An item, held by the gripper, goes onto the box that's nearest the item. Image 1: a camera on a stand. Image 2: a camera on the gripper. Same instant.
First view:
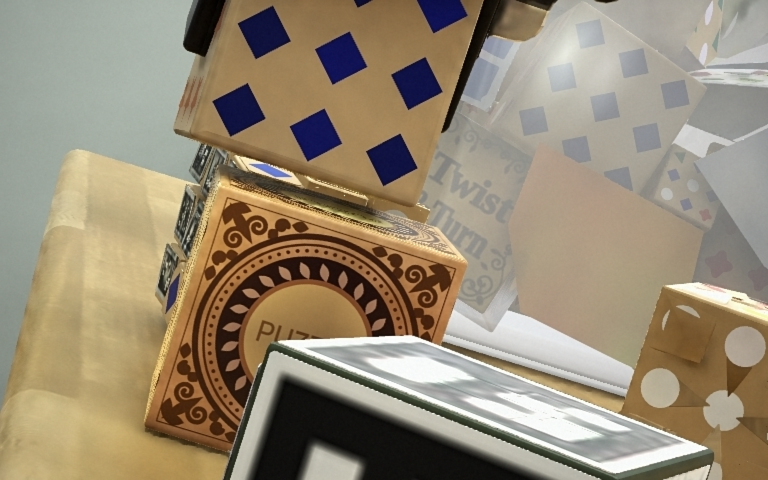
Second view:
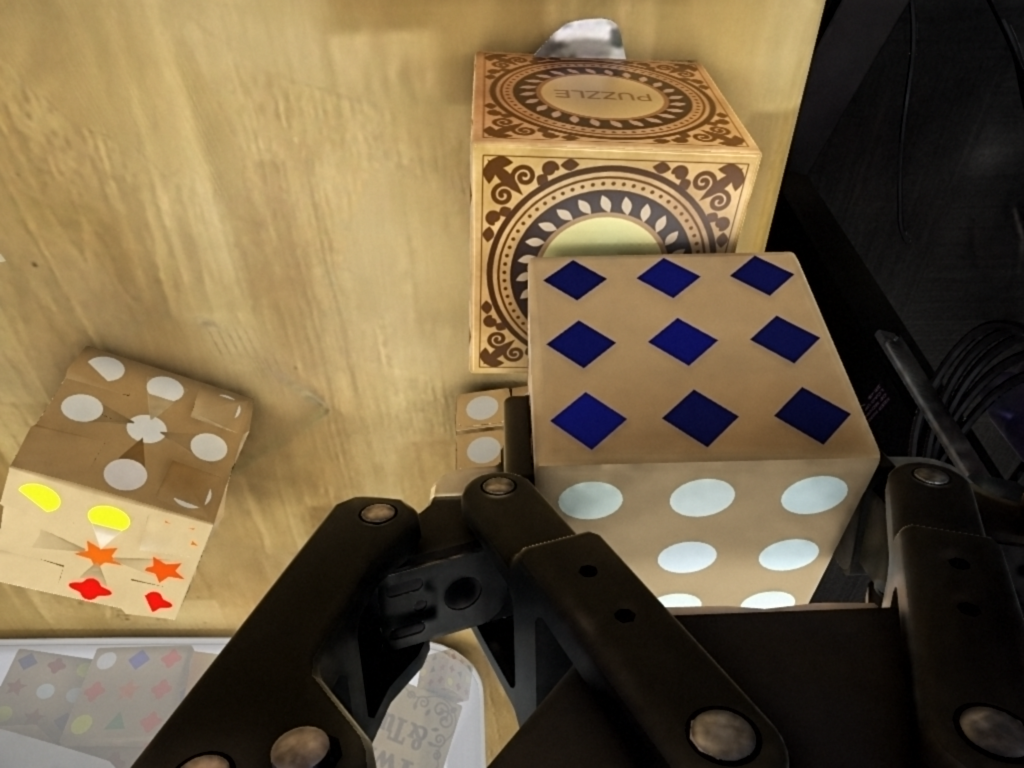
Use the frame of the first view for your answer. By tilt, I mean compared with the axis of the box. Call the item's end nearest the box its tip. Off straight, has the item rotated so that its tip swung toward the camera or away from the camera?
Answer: Toward the camera

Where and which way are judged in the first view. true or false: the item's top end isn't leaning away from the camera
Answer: false

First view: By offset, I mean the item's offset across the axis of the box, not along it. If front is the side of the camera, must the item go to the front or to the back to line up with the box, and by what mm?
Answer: To the front, 16.4 mm.

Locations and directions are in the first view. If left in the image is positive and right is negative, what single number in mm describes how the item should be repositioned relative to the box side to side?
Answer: -13.7 mm

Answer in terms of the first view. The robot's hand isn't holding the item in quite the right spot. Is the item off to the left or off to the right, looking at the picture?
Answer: It's off to the left.
